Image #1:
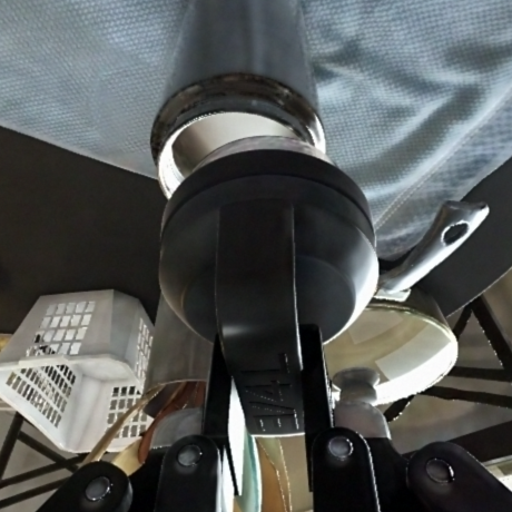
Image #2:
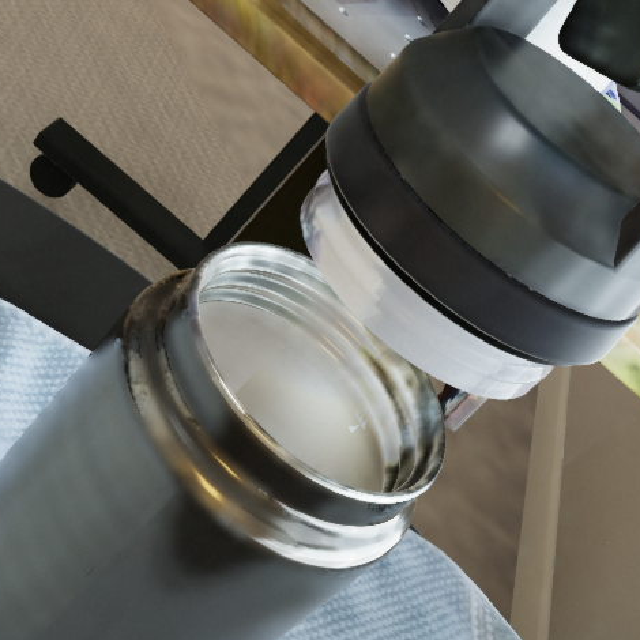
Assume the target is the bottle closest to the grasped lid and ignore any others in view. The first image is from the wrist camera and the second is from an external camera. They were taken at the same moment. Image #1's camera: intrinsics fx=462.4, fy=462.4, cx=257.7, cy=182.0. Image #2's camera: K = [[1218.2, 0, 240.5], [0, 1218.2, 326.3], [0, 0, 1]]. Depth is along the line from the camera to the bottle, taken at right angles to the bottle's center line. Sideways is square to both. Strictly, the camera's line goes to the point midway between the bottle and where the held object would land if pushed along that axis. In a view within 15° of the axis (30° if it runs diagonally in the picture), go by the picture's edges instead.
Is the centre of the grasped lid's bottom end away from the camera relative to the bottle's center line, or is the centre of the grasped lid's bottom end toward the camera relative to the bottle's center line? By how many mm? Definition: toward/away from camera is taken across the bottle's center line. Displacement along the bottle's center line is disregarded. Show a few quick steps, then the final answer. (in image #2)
Image #2: leading end at (421, 286), bottle at (325, 362)
Image #1: leading end at (266, 205), bottle at (237, 177)
Let g be the gap along the axis, d the offset away from image #2's camera, and s the offset downward in image #2
s ≈ 2.6 mm
In image #2 it looks 28.0 mm out along the axis: 0.84 g + 0.54 d = 28.0
In image #1 it looks 10.8 mm out along the axis: 0.66 g - 0.48 d + 0.58 s = 10.8
Solving: g = 24.3 mm, d = 14.1 mm
=> Away, 14.1 mm
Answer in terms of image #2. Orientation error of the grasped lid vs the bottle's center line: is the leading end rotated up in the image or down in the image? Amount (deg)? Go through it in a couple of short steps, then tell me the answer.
Leading end at (421, 286)
50 mm back along its center line: (568, 123)
If it were straight, that would be at (579, 137)
The difference has a component of 17.3 px up in the image
At about 4.82 px/mm, that's 17.3 / 4.82 = 3.6 mm
Its back end leans asin(3.6 / 50) = 4° that way, so its leading end points down in the image
=> Down, 4°
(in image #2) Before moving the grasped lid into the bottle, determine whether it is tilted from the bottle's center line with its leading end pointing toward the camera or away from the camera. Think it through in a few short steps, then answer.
Leading end at (421, 286)
50 mm back along its center line: (568, 123)
If it were straight, that would be at (579, 137)
The difference has a component of 3.1 px away from the camera
At about 1.48 px/mm, that's 3.1 / 1.48 = 2.1 mm
Its back end leans asin(2.1 / 50) = 2° that way, so its leading end points toward the camera
=> Toward
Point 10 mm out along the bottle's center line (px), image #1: (236, 192)
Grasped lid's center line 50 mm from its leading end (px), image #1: (268, 302)
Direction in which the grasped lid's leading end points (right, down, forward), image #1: [0.00, -0.60, 0.80]
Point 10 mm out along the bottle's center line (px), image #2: (352, 337)
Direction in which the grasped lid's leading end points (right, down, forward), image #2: [-0.54, 0.67, 0.52]
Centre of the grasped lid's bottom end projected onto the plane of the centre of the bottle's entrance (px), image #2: (356, 349)
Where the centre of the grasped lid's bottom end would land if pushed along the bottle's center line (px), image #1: (265, 167)
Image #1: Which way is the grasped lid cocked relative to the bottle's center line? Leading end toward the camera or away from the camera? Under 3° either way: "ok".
Away
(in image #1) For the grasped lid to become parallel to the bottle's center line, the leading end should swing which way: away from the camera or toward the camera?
Toward
